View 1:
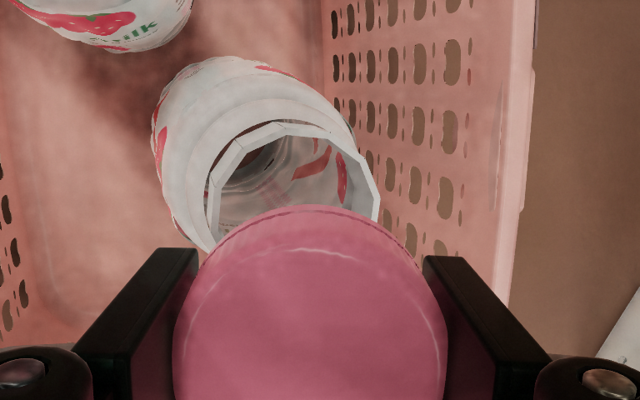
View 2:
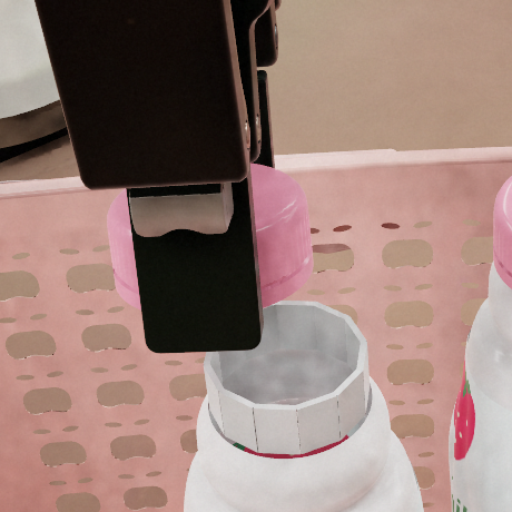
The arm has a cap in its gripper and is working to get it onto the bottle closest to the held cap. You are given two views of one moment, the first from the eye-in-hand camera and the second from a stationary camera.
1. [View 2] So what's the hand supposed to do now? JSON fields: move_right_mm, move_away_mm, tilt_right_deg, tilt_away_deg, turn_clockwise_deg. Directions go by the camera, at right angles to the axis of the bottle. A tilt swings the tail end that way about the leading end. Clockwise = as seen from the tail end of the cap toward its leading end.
{"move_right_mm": 12.4, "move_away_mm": -3.9, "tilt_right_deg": -1, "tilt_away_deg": -12, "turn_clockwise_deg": 0}
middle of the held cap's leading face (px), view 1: (309, 321)
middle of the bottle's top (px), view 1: (298, 214)
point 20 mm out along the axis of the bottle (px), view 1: (323, 245)
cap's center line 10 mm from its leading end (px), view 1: (310, 352)
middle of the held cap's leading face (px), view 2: (214, 271)
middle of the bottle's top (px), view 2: (285, 352)
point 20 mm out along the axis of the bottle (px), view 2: (277, 278)
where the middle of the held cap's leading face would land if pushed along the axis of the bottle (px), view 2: (225, 347)
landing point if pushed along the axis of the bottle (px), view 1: (286, 276)
